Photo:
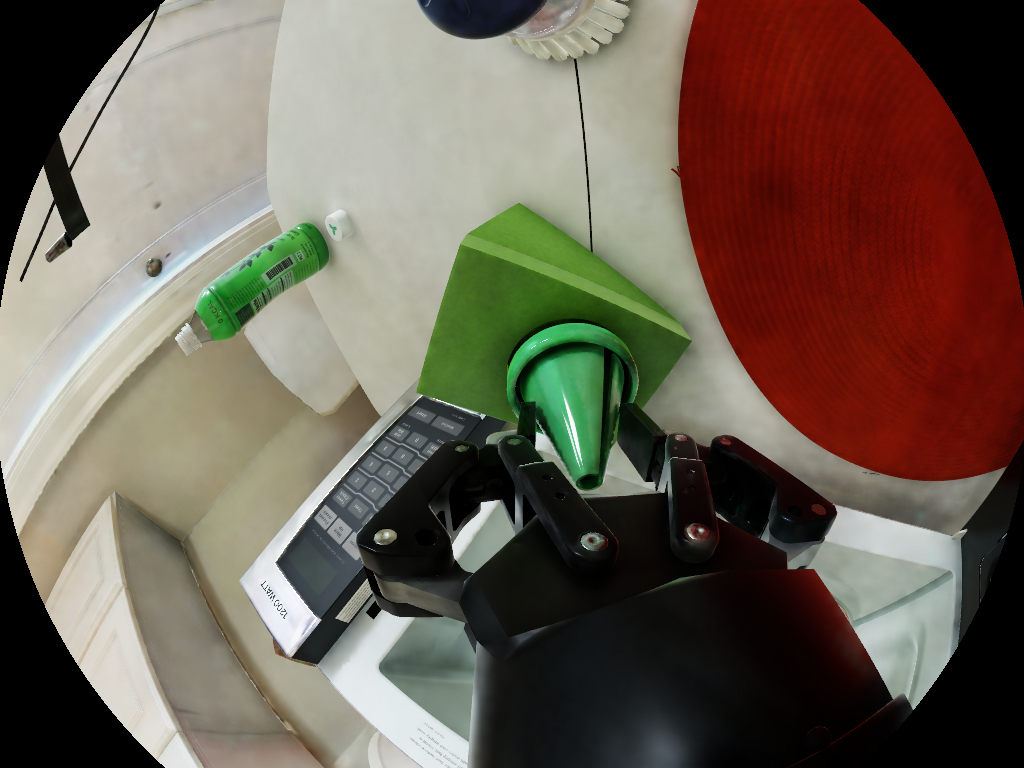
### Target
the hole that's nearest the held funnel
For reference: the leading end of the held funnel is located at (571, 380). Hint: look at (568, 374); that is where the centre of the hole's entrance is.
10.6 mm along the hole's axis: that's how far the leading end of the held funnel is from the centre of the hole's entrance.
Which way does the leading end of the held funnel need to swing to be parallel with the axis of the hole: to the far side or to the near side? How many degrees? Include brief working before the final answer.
If it were straight, the held funnel would be seen about 37° from end-on
It's seen about 37° from end-on
Its back end leans 37 - 37 = 0°
So: 0 degrees
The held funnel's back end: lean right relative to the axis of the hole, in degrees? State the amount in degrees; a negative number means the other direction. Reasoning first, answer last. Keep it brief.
Leading end at (571, 380)
50 mm back along its center line: (583, 448)
If it were straight, that would be at (581, 449)
The difference has a component of 2.3 px right
At about 2.29 px/mm, that's 2.3 / 2.29 = 1.0 mm
Its back end leans asin(1.0 / 50) = 1° that way, so its leading end points left
So: 1
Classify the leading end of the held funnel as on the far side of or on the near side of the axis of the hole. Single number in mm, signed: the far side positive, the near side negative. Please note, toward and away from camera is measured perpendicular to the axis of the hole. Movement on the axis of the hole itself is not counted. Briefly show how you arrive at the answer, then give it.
Leading end at (571, 380), hole at (568, 374)
Gap along the axis ≈ 10.6 mm
Pushed straight in, it lands at (570, 369)
Its miss has a component of 4.6 px to the near side
Scale that way ≈ 1.43 px/mm
Offset = 4.6 / 1.43 = 3.2 mm
So: -3.2
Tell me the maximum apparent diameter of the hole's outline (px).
123 px
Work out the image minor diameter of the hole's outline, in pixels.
100 px
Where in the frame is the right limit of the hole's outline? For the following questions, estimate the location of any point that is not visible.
(629, 364)
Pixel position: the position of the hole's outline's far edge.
(575, 418)
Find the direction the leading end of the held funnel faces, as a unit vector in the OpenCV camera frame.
[0.02, -0.59, 0.80]
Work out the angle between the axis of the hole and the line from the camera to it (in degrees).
36 degrees
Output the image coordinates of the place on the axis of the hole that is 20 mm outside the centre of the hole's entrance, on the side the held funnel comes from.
(572, 396)
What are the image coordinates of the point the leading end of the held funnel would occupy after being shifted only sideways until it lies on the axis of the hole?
(570, 385)
